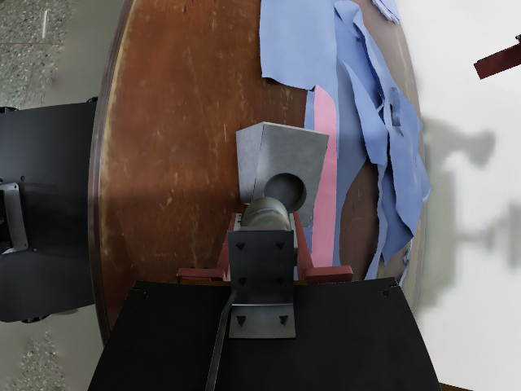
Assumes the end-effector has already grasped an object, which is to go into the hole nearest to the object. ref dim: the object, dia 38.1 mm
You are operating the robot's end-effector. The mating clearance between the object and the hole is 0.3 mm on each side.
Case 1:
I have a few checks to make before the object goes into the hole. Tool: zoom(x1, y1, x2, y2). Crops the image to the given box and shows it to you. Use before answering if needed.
zoom(200, 160, 320, 280)
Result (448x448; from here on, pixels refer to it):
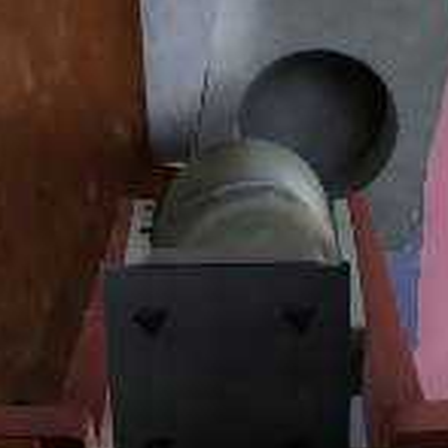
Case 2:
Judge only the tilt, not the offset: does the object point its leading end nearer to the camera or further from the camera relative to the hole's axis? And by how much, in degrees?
6° further
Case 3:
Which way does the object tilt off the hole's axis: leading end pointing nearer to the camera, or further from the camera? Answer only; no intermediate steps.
Further
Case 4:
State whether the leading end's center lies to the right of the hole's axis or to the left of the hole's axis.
Left
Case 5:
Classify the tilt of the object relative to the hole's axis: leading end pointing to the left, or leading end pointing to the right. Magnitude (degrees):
0°
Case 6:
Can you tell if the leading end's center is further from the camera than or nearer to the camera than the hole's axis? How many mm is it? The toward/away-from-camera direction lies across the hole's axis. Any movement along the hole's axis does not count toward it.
17 mm further
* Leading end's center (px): (246, 215)
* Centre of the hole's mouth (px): (316, 129)
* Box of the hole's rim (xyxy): [234, 49, 398, 204]
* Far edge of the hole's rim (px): (324, 203)
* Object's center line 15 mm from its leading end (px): (245, 236)
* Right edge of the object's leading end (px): (326, 206)
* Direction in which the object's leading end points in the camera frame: [0.03, -0.22, 0.98]
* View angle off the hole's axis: 19°
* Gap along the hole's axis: 7 mm
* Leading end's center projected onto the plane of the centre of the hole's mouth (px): (245, 203)
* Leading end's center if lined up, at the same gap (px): (319, 139)
